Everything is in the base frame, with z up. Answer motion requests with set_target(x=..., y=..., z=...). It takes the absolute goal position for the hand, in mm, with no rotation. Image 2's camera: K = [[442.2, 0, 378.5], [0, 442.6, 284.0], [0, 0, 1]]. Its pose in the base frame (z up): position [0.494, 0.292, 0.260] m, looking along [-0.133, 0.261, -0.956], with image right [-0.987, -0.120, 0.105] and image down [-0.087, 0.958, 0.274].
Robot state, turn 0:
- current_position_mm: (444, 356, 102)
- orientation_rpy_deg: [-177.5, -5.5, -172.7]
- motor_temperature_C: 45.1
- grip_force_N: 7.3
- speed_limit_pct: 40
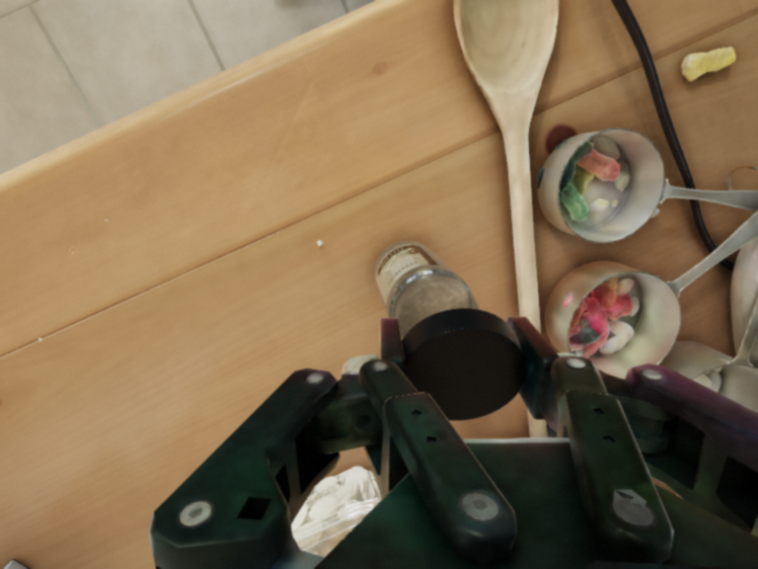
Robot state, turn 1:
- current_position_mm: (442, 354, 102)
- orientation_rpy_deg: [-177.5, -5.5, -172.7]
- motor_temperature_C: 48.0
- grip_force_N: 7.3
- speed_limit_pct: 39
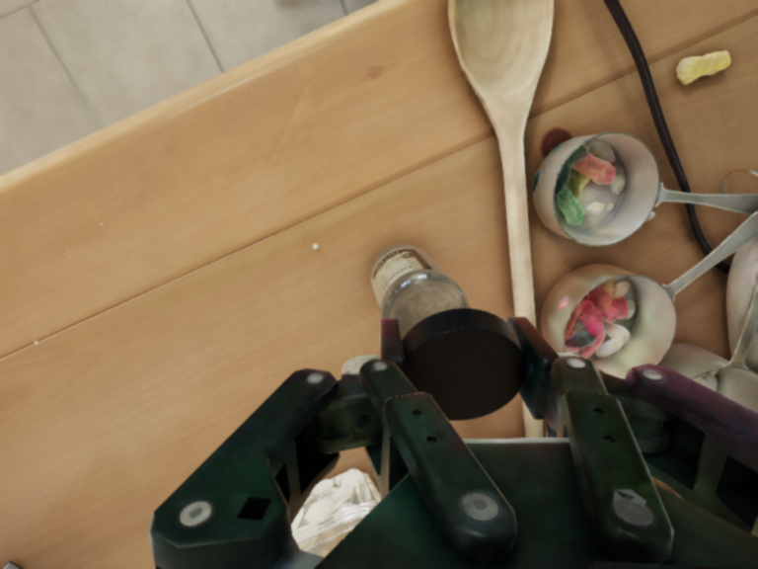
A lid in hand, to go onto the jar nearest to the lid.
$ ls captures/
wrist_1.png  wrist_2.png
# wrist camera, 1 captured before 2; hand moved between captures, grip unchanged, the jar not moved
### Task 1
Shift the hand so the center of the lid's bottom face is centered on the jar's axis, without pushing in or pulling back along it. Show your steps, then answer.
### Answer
Now at (442, 354, 102)
Move by (2, 1, 0)
x: 442 + 2 = 444
y: 354 + 1 = 355
z: 102 + 0 = 102
So: set_target(x=444, y=355, z=102)
